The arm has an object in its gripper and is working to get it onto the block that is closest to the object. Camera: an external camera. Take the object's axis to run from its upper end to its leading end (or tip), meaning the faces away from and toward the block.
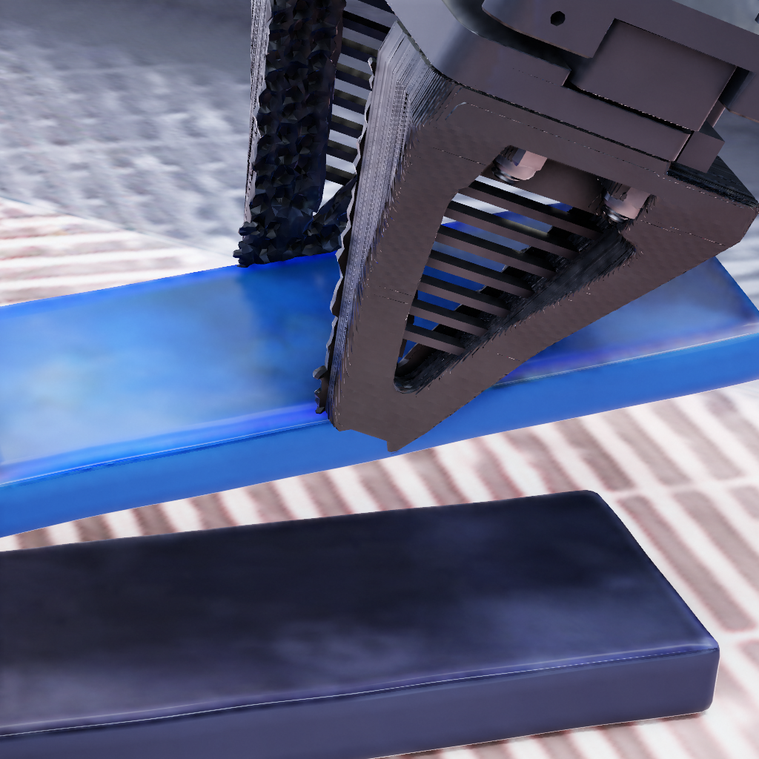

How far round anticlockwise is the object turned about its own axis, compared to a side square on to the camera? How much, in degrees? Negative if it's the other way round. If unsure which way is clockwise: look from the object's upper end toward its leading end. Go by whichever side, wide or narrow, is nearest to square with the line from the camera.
16.4

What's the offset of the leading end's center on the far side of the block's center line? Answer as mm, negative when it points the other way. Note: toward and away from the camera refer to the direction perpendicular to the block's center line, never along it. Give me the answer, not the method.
1.9

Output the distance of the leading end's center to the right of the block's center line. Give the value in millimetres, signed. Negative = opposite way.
4.0

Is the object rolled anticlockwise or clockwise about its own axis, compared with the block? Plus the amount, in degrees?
Clockwise, 0.3°

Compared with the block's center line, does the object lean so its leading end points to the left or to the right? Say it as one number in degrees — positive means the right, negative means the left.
4.6

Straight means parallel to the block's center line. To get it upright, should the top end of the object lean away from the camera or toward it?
away

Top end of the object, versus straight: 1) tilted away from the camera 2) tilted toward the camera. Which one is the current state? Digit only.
2
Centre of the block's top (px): [310, 599]
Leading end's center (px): [346, 376]
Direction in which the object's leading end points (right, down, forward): [0.02, 0.82, 0.57]
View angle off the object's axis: 55.3°
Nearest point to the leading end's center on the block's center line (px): [324, 380]
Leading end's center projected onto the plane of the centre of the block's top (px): [332, 595]
